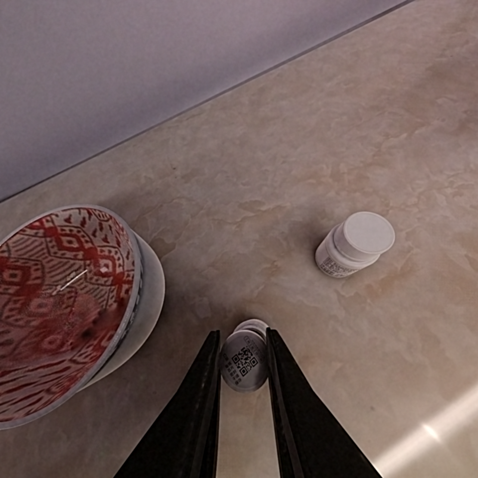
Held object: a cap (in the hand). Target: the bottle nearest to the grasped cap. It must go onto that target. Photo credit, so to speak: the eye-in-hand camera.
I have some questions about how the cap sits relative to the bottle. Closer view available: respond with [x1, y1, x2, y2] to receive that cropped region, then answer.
[200, 290, 320, 410]
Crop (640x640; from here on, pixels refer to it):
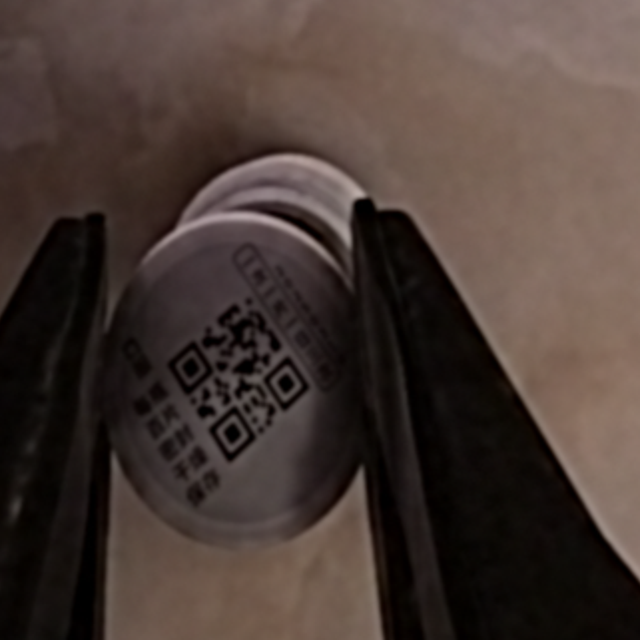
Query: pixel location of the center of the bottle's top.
[268, 312]
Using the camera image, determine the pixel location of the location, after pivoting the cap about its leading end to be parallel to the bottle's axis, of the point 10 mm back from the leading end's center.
[228, 381]
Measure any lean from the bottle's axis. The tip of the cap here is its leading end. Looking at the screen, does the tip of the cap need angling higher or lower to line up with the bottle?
Higher
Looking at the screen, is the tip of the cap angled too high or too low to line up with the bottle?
Too low
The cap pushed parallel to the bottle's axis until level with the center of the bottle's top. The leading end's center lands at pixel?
[246, 343]
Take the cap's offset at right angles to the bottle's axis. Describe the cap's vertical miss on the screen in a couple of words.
Too far down
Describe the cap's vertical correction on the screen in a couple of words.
Move it up
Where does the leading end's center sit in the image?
[240, 357]
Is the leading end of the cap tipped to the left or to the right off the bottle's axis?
left
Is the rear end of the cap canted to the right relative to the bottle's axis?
yes
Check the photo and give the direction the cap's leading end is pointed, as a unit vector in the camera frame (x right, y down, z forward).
[0.04, 0.44, 0.90]
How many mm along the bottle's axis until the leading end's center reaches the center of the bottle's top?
Hard to tell when looking along the axis: about 0 to 11 mm. A look from the side would help.
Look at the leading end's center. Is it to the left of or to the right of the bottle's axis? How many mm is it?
2.4 mm left
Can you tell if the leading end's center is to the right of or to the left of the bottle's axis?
left
